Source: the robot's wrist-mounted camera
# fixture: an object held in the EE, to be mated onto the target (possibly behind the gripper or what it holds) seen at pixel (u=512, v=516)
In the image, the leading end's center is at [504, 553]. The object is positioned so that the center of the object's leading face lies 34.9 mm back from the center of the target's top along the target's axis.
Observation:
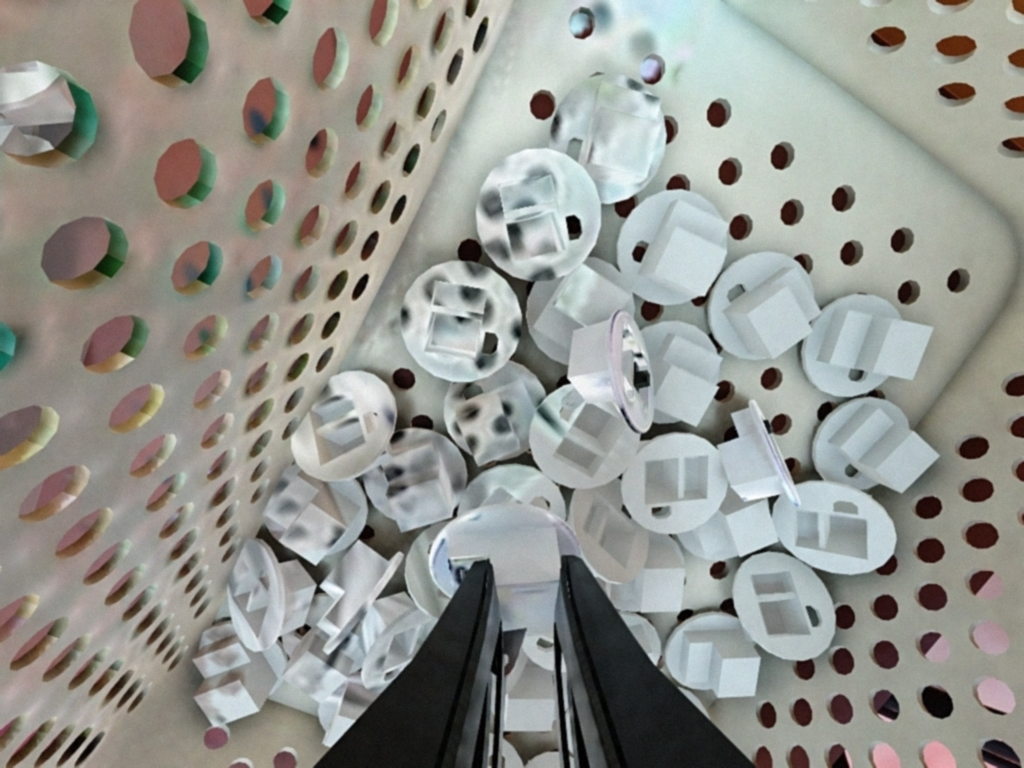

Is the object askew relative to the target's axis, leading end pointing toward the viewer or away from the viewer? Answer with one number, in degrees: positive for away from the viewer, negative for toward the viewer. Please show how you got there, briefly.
Leading end at [504, 553]
20 mm back along its center line: [510, 639]
If it were straight, that would be at [509, 618]
The difference has a component of 24.4 px away from the viewer
At about 4.58 px/mm, that's 24.4 / 4.58 = 5.3 mm
Its back end leans asin(5.3 / 20) = 15° that way, so its leading end points toward the viewer
Answer: -15
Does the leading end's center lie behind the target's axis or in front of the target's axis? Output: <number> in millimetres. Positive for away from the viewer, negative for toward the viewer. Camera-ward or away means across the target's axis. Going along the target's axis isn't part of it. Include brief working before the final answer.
Leading end at [504, 553], target at [512, 516]
Gap along the axis ≈ 34.9 mm
Pushed straight on, it lands at [499, 485]
Its miss has a component of 32.0 px toward the viewer
Scale that way ≈ 3.01 px/mm
Offset = 32.0 / 3.01 = 10.6 mm
Answer: -10.6
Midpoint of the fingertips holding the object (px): [524, 583]
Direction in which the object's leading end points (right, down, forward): [-0.07, -0.48, 0.88]
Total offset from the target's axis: 11.0 mm
